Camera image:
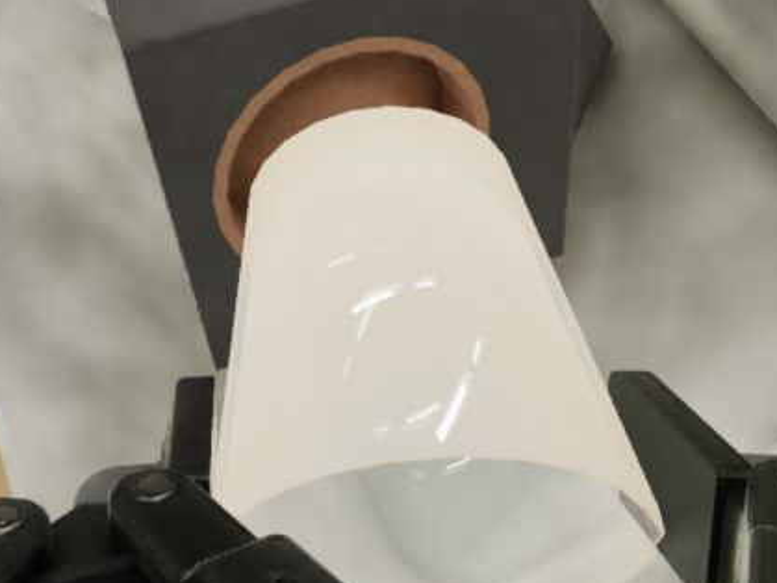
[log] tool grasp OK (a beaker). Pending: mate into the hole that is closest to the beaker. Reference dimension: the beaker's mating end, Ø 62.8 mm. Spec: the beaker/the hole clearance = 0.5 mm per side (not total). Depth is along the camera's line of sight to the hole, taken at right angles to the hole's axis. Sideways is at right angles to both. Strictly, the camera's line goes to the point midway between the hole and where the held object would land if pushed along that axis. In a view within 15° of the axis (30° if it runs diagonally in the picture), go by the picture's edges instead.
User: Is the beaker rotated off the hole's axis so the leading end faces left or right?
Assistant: Right

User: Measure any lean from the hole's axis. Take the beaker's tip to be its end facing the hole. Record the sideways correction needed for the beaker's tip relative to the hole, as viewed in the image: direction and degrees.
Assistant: Left, 18°
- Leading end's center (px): (379, 207)
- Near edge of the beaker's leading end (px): (321, 119)
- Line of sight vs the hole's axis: 41 deg
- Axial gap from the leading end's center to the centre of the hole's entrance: 14.9 mm
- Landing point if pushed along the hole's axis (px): (355, 171)
